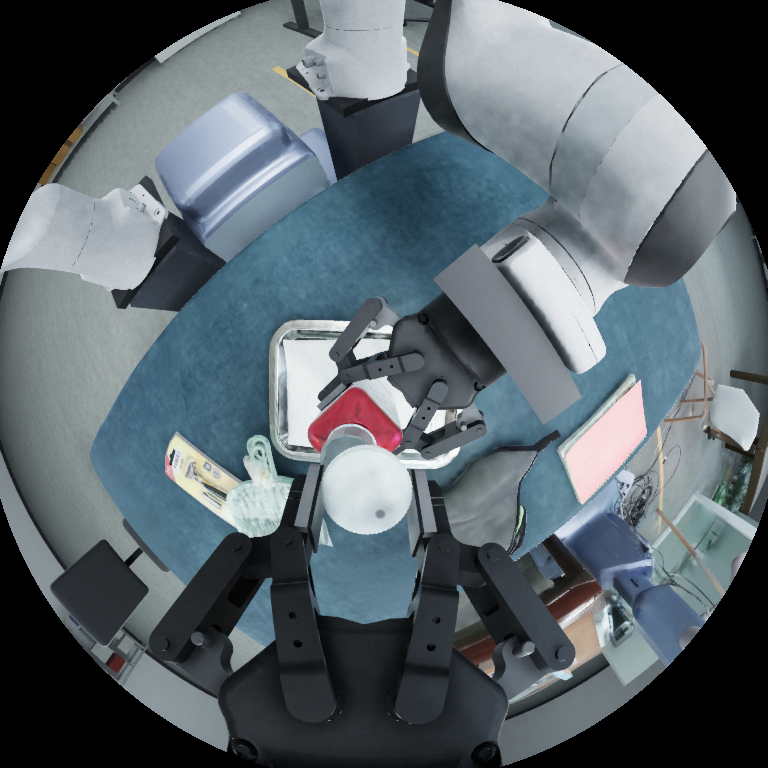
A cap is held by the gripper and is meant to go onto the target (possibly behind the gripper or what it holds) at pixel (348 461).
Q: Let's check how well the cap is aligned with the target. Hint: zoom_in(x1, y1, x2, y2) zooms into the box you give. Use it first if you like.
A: zoom_in(270, 380, 460, 570)
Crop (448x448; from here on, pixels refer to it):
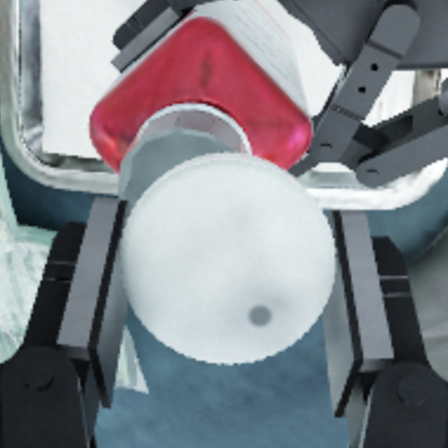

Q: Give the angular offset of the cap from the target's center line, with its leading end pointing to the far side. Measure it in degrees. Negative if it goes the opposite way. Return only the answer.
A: +19

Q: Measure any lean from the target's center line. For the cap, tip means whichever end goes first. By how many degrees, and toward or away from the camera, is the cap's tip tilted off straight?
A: 19 degrees, away from the camera.

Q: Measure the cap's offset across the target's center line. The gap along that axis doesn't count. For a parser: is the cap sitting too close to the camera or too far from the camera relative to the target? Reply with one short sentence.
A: It is too close to the camera.

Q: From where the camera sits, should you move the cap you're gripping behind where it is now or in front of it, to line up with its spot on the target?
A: Behind
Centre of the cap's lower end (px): [228, 248]
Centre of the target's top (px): [184, 191]
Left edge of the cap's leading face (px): [131, 231]
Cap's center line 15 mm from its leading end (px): [227, 263]
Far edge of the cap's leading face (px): [213, 338]
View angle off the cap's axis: 11 degrees
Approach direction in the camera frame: [-0.02, -0.15, 0.99]
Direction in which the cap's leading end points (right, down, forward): [-0.05, 0.18, 0.98]
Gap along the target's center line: 32.4 mm
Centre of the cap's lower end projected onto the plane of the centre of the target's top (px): [232, 186]
